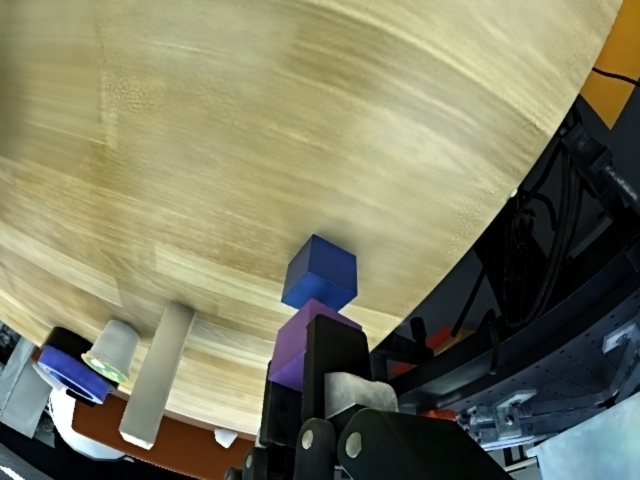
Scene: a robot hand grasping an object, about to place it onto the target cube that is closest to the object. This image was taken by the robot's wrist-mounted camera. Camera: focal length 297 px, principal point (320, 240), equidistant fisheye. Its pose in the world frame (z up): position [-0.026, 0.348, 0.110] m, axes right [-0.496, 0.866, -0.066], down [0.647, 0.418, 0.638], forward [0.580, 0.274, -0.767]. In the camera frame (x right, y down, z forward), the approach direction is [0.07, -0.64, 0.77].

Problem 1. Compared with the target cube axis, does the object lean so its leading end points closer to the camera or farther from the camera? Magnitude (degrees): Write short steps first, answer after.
Leading end at (319, 328)
10 mm back along its center line: (317, 347)
If it were straight, that would be at (317, 349)
The difference has a component of 1.8 px closer to the camera
At about 1.22 px/mm, that's 1.8 / 1.22 = 1.5 mm
Its tail end leans asin(1.5 / 10) = 9° that way, so its leading end points farther from the camera
Final answer: 9° farther

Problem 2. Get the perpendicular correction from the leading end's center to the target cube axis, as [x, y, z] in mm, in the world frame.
[0.1, -1.7, 0.0]

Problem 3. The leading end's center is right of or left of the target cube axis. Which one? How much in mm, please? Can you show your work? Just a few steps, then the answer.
Leading end at (319, 328), target cube at (318, 299)
Gap along the axis ≈ 15.0 mm
Pushed straight on, it lands at (321, 300)
Its miss has a component of 3.6 px right
Scale that way ≈ 2.23 px/mm
Offset = 3.6 / 2.23 = 1.6 mm
Final answer: 1.6 mm right

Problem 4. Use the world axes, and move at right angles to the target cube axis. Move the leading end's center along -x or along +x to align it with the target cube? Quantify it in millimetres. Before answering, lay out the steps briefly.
Move right ≈ -1.6 mm, along [-0.45, 0.89, 0.00]
Move farther from the camera ≈ -0.7 mm, along [0.89, 0.45, 0.00]
x: -1.6 × -0.45 + -0.7 × 0.89 = 0.1 mm
Final answer: 0.1 mm +x

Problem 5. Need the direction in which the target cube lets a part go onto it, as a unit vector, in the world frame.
[0.00, 0.00, -1.00]

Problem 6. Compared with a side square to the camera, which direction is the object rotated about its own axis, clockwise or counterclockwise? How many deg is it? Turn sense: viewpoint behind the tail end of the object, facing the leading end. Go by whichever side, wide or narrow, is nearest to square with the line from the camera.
33° clockwise
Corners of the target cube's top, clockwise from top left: (308, 271), (358, 295), (326, 322), (279, 302)
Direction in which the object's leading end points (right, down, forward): [0.06, -0.52, 0.85]
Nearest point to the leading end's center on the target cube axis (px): (315, 327)
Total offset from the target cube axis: 1.7 mm
